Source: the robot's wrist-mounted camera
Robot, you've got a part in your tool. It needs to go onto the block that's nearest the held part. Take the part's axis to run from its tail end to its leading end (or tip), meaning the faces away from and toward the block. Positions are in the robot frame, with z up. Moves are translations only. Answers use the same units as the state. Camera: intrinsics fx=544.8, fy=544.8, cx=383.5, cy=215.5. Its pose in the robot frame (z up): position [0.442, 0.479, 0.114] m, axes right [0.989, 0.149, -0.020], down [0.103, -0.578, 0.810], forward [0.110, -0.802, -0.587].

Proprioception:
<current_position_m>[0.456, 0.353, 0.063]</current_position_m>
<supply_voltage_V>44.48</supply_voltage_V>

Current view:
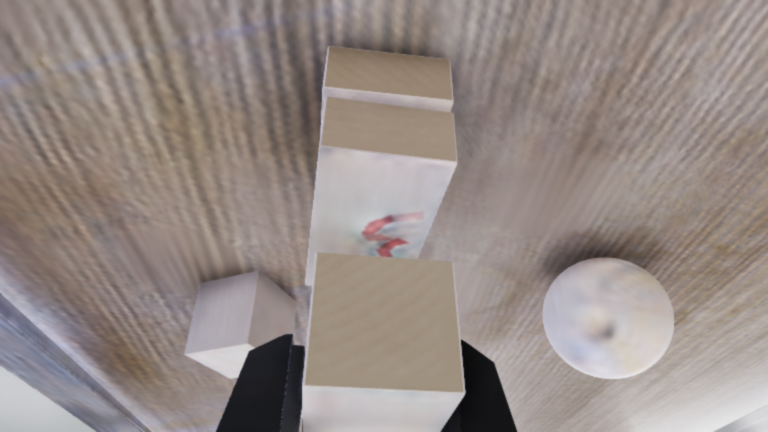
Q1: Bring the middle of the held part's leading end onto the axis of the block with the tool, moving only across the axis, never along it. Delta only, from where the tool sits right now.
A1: [-0.003, 0.015, 0.000]
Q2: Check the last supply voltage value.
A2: 44.48 V
